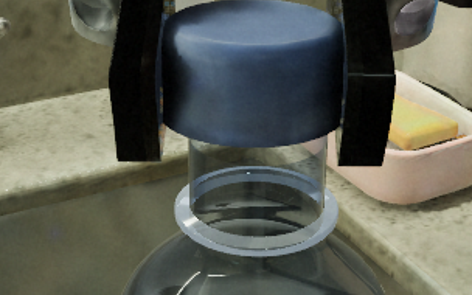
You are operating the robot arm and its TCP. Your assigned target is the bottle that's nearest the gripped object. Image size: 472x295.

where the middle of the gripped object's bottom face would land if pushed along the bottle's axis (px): [249, 209]
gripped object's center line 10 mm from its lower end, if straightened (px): [252, 56]
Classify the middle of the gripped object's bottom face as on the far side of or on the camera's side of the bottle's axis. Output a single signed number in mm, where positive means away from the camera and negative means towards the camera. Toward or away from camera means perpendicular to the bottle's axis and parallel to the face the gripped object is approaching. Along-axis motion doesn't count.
-3
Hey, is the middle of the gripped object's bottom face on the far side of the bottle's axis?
no
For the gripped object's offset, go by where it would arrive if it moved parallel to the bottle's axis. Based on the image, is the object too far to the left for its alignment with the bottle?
Yes
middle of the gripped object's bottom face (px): [251, 111]
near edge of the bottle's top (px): [256, 245]
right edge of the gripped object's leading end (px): [345, 113]
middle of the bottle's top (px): [256, 200]
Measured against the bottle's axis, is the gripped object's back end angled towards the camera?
no
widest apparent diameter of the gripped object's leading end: 188 px
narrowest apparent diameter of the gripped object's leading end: 69 px
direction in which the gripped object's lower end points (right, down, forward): [-0.02, 0.92, 0.39]
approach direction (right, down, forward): [-0.02, 0.89, 0.45]
